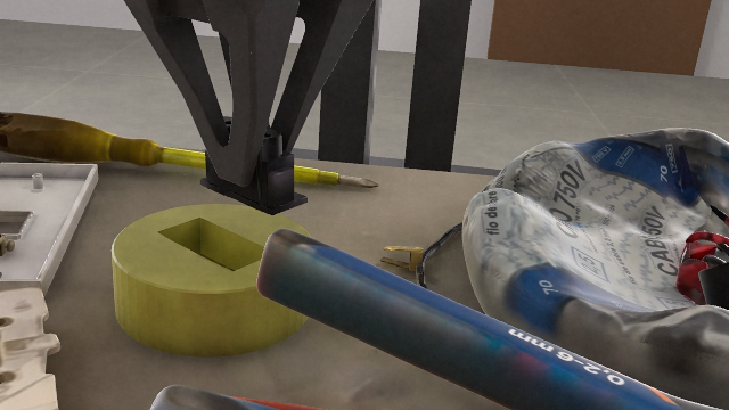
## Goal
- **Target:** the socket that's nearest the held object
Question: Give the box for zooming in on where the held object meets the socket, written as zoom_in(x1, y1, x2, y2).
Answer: zoom_in(90, 10, 420, 340)
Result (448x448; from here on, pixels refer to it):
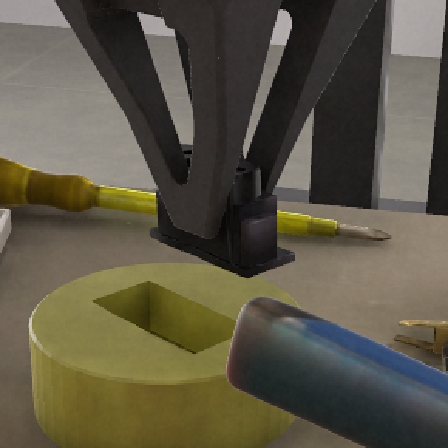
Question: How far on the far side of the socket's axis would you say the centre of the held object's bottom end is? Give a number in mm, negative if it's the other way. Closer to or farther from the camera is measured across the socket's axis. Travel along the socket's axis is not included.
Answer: 8.6
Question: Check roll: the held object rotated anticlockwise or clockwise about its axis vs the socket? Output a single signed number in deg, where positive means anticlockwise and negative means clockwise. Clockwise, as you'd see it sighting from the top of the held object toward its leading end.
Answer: -0.7
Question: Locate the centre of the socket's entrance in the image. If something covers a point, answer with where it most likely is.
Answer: (169, 315)
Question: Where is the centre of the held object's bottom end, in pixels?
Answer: (220, 249)
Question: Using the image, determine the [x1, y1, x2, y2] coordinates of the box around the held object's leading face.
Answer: [147, 222, 295, 279]
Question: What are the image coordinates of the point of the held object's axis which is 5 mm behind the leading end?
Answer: (220, 232)
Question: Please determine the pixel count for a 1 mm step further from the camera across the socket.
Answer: 1.6
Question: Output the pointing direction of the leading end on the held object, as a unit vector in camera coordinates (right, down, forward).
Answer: [-0.06, 0.92, 0.39]
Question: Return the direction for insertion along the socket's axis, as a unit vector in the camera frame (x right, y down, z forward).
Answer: [-0.07, 0.92, 0.39]
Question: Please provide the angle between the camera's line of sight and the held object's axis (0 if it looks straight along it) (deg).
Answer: 67.7°
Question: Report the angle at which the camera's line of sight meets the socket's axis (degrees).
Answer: 63.7°
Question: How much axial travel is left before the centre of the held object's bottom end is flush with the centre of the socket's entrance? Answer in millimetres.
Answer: 16.3 mm
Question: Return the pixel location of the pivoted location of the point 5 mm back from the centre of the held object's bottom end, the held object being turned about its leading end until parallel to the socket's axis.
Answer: (220, 232)
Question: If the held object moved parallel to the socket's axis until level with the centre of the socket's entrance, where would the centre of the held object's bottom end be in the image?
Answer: (219, 301)
